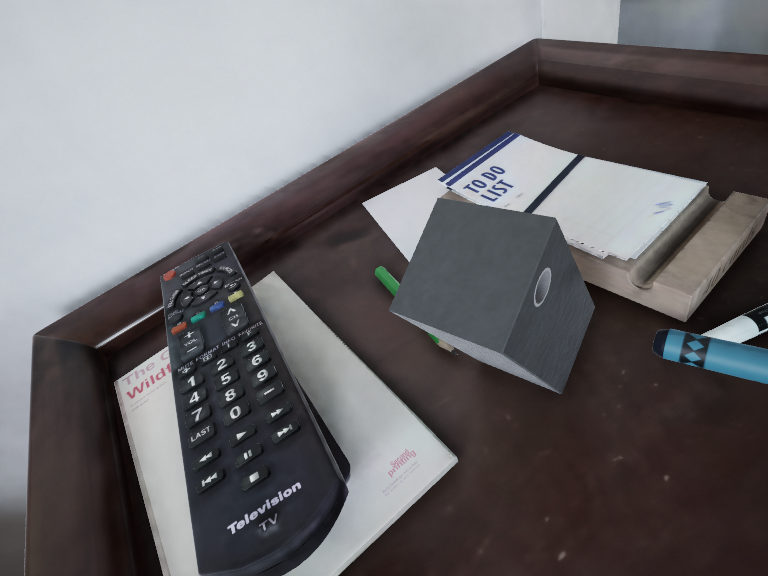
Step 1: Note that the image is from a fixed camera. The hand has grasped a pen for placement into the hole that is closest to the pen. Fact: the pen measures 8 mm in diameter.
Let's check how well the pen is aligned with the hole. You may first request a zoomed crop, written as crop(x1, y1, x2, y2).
crop(448, 170, 768, 490)
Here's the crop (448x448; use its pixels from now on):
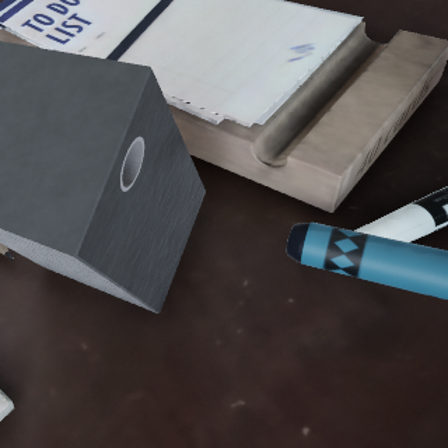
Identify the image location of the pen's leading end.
[287, 238]
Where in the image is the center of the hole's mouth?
[132, 164]
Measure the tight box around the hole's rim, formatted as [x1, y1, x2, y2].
[122, 140, 142, 187]
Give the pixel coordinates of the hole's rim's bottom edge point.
[125, 187]
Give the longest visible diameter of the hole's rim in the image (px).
48
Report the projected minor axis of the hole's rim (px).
15
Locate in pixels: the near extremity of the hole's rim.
[125, 161]
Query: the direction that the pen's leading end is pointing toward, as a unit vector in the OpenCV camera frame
[-0.76, -0.19, 0.62]
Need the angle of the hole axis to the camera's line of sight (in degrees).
73
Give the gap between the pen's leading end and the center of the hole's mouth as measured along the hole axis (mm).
33
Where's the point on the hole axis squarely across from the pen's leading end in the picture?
[299, 209]
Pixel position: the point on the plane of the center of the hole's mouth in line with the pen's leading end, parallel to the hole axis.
[120, 189]
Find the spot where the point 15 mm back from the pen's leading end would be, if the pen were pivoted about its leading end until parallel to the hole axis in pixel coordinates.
[384, 267]
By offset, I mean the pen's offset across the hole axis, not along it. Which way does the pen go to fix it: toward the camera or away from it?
Away from the camera, 3 mm.
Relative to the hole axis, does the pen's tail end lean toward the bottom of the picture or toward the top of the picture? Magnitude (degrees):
4° up
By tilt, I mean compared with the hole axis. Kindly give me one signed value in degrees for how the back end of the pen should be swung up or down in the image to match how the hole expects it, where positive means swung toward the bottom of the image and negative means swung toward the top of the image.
+4°
